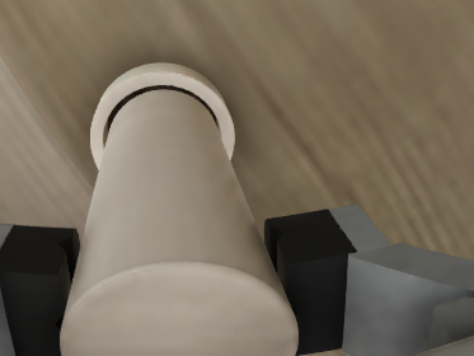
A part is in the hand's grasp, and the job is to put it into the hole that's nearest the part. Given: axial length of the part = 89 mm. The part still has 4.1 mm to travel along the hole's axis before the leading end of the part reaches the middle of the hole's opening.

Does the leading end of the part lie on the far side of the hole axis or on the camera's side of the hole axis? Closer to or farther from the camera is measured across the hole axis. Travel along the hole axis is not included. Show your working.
Leading end at x=163, y=140, hole at x=162, y=141
Gap along the axis ≈ 4.1 mm
Pushed straight in, it lands at x=163, y=135
Its miss has a component of 5.6 px towards the camera
Scale that way ≈ 3.32 px/mm
Offset = 5.6 / 3.32 = 1.7 mm
So: Camera's side

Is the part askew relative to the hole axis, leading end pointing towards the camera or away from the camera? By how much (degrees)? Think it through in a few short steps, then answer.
Leading end at x=163, y=140
50 mm back along its center line: x=167, y=225
If it were straight, that would be at x=166, y=222
The difference has a component of 3.2 px away from the camera
At about 4.55 px/mm, that's 3.2 / 4.55 = 0.7 mm
Its rear end leans asin(0.7 / 50) = 1° that way, so its leading end points towards the camera
So: Towards, 1°

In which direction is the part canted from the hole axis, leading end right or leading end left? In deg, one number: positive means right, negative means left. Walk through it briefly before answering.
Leading end at x=163, y=140
50 mm back along its center line: x=167, y=225
If it were straight, that would be at x=166, y=222
The difference has a component of 0.8 px right
At about 5.49 px/mm, that's 0.8 / 5.49 = 0.1 mm
Its rear end leans asin(0.1 / 50) = 0° that way
So: 0
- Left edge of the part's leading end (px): x=107, y=140
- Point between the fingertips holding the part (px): x=173, y=257
